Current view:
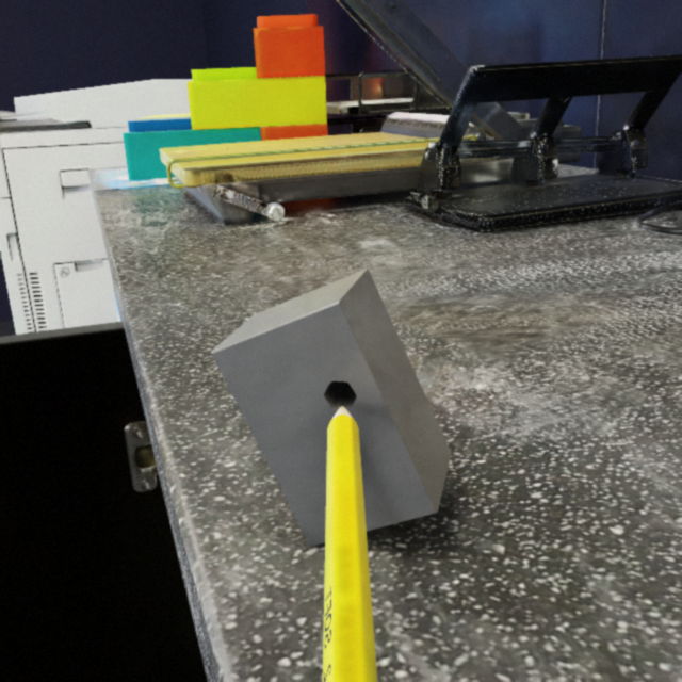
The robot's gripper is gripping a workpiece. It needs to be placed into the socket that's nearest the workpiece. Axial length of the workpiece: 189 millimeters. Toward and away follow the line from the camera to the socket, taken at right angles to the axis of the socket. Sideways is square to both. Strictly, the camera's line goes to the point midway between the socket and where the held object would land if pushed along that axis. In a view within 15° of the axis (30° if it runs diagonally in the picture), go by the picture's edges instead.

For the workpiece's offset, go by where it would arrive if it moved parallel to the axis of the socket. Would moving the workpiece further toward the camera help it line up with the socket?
Yes
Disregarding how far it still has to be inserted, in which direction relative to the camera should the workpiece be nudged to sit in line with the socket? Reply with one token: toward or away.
toward
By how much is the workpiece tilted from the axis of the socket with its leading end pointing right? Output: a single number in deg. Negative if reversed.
-12
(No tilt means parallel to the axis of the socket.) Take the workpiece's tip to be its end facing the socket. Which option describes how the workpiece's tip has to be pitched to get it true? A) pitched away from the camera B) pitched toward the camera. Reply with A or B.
B
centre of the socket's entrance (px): [340, 395]
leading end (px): [342, 405]
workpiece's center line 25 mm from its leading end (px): [343, 448]
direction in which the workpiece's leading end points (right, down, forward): [-0.01, -0.31, 0.95]
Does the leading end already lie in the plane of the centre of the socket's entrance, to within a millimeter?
yes
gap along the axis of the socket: 1 mm
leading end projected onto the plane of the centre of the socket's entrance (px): [342, 404]
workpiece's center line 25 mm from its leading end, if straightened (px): [315, 450]
